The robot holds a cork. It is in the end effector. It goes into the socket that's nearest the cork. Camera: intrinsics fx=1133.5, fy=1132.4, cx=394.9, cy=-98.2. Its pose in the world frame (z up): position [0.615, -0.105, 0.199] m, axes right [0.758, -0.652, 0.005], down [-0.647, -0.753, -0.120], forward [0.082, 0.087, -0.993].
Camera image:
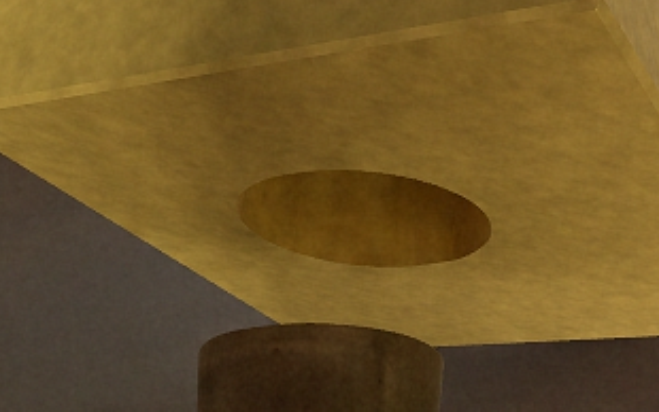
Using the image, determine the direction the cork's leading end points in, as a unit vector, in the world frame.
[0.59, 0.65, -0.49]

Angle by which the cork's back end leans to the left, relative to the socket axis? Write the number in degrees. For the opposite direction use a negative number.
-4

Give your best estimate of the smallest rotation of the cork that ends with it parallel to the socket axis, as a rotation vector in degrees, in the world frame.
[-2, -1, -3]

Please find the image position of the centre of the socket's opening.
(363, 222)

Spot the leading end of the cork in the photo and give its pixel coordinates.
(322, 356)

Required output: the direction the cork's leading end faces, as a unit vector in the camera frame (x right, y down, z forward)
[0.02, -0.81, 0.59]

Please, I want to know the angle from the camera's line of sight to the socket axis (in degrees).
69°

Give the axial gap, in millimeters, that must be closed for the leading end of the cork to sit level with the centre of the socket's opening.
12.4 mm

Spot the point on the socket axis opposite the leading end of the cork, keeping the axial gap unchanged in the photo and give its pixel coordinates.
(349, 361)

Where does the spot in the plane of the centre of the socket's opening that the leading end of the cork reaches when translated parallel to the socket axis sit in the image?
(338, 217)
